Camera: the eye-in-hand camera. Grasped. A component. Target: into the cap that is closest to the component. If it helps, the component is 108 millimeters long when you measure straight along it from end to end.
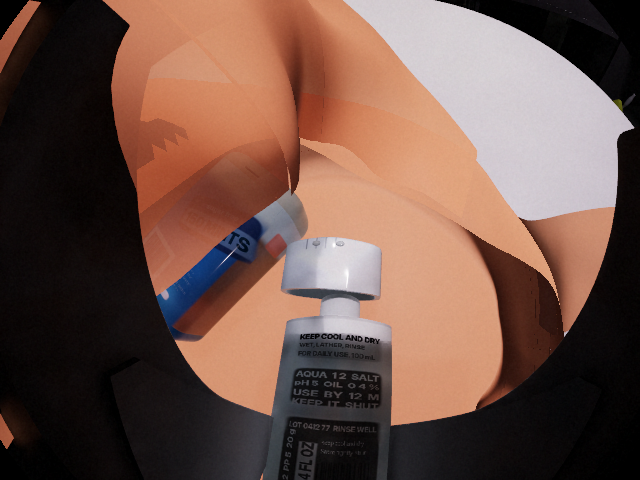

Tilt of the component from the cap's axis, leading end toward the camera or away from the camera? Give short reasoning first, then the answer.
If it were straight, the component would be seen about 81° from end-on
It's seen about 64° from end-on
Its back end leans 81 - 64 = 17° toward the camera, so its leading end points away from the camera
Answer: Away
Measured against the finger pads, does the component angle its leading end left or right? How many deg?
Left, 1°
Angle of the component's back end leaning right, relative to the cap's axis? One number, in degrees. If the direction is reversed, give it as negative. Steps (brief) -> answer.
Leading end at [340, 302]
50 mm back along its center line: [331, 414]
If it were straight, that would be at [330, 410]
The difference has a component of 0.7 px right
At about 2.43 px/mm, that's 0.7 / 2.43 = 0.3 mm
Its back end leans asin(0.3 / 50) = 0° that way
Answer: 0
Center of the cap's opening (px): [329, 294]
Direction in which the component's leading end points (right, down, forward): [0.10, -0.77, 0.63]
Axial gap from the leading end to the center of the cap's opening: 2.9 mm
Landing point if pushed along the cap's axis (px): [341, 296]
